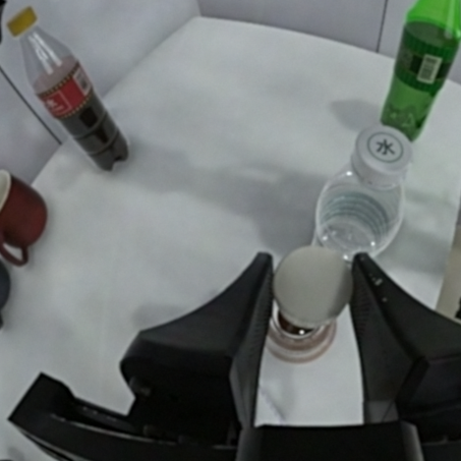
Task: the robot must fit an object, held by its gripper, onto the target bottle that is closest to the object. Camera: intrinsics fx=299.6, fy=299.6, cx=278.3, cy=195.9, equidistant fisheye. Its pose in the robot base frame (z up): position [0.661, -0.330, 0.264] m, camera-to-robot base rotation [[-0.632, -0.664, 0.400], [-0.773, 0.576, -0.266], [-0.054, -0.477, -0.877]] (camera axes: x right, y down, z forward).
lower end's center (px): (311, 291)
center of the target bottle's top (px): (298, 312)
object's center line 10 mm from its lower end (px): (312, 285)
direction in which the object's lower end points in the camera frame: [0.06, 0.53, 0.84]
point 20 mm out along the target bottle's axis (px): (298, 306)
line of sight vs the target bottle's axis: 6.4 deg
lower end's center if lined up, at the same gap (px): (298, 311)
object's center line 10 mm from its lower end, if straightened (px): (312, 287)
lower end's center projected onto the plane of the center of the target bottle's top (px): (311, 292)

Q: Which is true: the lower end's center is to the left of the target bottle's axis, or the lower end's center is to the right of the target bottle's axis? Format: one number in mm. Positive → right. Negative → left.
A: 5.7

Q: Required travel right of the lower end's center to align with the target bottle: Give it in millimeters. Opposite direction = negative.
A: -5.7

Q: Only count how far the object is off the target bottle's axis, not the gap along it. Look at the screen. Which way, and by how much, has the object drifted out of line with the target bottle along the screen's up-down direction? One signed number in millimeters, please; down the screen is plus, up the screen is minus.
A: -8.4 mm

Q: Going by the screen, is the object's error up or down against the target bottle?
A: The error is up on the screen.

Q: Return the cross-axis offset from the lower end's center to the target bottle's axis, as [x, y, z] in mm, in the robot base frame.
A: [-2.9, 9.7, 0.0]

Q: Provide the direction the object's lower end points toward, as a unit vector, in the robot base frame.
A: [-0.06, 0.04, -1.00]

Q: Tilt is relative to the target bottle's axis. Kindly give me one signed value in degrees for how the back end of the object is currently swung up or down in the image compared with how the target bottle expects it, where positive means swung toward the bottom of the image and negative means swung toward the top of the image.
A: -3.8°

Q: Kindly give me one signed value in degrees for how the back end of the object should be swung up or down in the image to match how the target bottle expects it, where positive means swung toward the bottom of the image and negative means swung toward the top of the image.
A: +3.8°
